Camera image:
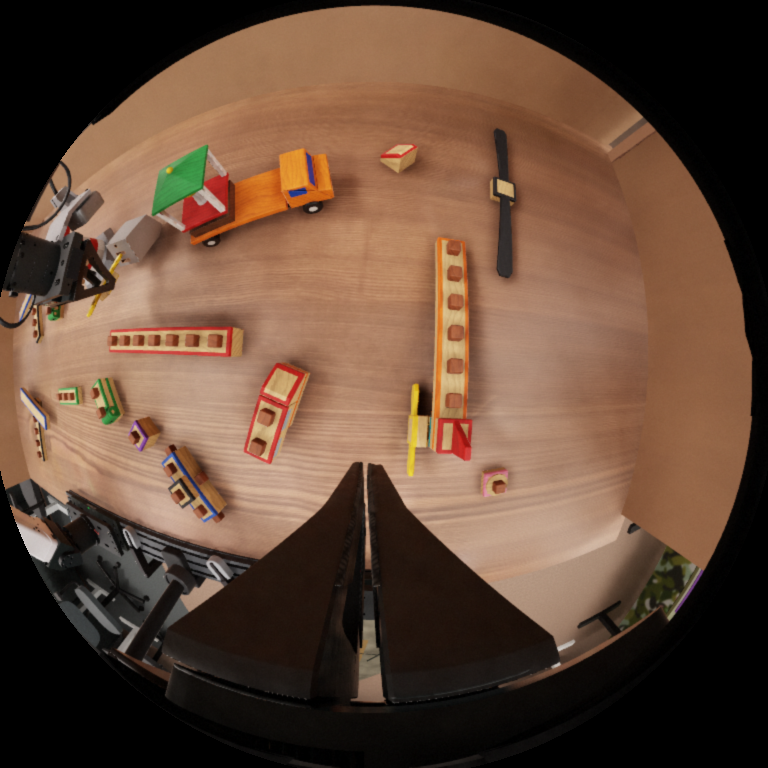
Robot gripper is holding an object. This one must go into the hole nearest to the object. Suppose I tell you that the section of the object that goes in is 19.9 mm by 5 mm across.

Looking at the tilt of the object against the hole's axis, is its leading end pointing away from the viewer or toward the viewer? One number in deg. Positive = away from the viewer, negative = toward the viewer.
0
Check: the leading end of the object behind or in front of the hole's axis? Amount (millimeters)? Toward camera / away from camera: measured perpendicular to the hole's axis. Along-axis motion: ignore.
Unclear from this view: somewhere between 6.0 mm in front and 6.0 mm behind. I'd look again from closer, or from another side.
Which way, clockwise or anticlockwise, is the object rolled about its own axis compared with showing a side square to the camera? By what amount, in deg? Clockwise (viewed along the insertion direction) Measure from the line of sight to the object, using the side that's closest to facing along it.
Can't tell exactly from this view: probably between 12° clockwise and 19° anticlockwise. I'd look again from closer, or from another side.
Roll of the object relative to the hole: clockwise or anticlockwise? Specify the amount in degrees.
Hard to tell from this view: probably between 1° clockwise and 31° anticlockwise. A closer look or another angle would help.
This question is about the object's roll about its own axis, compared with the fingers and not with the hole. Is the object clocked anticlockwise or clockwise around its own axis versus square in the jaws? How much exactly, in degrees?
Unclear from this view: probably between 1° anticlockwise and 33° anticlockwise. I'd look again from closer, or from another side.
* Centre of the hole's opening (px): (120,253)
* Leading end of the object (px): (120,255)
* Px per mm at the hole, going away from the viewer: 0.4
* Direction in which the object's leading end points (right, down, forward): [0.02, -0.94, 0.34]
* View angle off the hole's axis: 59°
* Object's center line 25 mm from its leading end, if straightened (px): (111,268)
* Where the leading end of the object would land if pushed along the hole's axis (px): (121,254)
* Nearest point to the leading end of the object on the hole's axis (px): (119,254)
